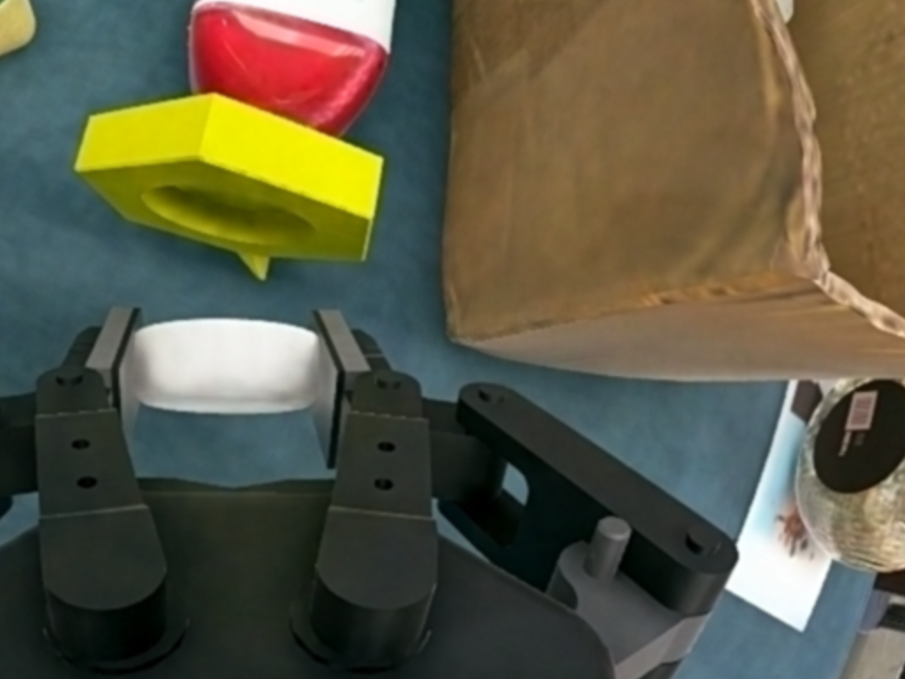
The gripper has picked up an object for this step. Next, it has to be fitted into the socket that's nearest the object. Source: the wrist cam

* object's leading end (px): (226, 339)
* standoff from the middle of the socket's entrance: 28.1 mm
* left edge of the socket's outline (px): (142, 199)

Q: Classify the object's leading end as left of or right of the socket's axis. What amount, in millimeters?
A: 5.5 mm right

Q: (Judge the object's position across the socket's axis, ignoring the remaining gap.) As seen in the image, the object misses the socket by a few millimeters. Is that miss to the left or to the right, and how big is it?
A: To the right, 5.5 mm
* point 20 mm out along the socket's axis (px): (210, 300)
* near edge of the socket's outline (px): (233, 192)
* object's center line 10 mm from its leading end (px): (225, 384)

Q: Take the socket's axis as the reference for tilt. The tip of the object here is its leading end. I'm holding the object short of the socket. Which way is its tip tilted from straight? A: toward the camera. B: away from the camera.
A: B

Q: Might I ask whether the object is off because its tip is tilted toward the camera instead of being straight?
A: No
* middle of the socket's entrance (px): (229, 218)
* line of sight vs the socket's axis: 75°
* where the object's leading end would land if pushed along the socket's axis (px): (253, 220)

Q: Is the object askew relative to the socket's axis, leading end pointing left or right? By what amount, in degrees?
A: 11° left

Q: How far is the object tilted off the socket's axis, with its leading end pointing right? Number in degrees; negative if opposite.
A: -11

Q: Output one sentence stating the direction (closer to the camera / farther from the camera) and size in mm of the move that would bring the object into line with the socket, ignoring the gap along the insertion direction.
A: Move it 3.0 mm farther from the camera.

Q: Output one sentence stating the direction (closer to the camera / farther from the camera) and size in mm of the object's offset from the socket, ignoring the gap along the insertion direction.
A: The object is 3.0 mm closer to the camera.
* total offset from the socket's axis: 6.3 mm
